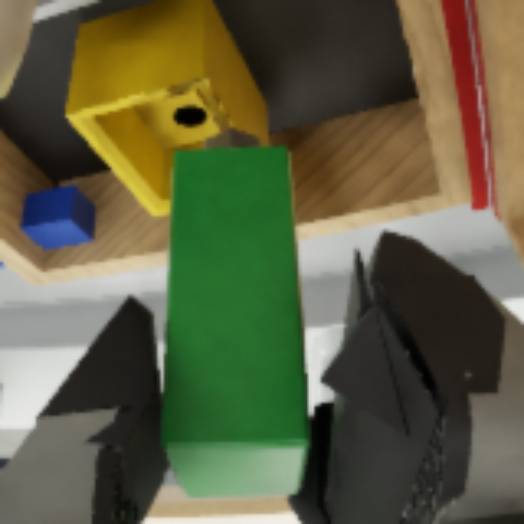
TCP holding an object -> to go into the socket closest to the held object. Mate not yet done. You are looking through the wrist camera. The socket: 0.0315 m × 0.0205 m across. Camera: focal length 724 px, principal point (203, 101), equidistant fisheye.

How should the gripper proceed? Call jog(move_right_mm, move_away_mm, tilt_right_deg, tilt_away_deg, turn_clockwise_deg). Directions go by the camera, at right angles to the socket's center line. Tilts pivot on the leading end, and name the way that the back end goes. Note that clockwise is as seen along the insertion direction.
jog(-10.7, 4.3, 1, 4, -17)
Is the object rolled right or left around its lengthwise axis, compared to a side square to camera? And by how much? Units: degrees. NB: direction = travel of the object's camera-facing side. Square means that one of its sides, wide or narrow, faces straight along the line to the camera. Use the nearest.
Left, 2 degrees
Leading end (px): (233, 166)
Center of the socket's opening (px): (175, 157)
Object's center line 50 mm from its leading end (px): (238, 435)
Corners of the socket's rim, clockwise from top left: (82, 120), (197, 90), (258, 189), (158, 210)
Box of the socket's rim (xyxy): [82, 90, 258, 210]
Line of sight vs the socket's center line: 55 degrees
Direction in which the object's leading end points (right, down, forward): [0.01, -0.72, 0.69]
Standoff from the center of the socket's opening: 5.0 mm
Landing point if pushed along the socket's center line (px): (232, 143)
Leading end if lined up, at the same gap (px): (175, 179)
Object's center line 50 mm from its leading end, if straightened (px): (240, 441)
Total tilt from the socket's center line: 4 degrees
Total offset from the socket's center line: 11.5 mm
